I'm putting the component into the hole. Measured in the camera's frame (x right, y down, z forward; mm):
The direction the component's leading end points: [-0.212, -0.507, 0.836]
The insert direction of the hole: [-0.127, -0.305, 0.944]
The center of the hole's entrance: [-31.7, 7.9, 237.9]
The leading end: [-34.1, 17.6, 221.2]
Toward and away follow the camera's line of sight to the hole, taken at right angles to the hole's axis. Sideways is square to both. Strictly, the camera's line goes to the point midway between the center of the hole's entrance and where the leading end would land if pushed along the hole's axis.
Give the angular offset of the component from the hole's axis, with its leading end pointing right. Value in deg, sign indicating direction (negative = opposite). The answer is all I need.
-6

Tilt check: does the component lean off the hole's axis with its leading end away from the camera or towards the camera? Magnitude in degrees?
towards, 13 deg

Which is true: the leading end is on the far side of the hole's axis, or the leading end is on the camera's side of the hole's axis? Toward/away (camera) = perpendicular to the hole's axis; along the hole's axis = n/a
far side

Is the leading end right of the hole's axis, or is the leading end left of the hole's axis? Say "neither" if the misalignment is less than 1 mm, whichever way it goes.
left
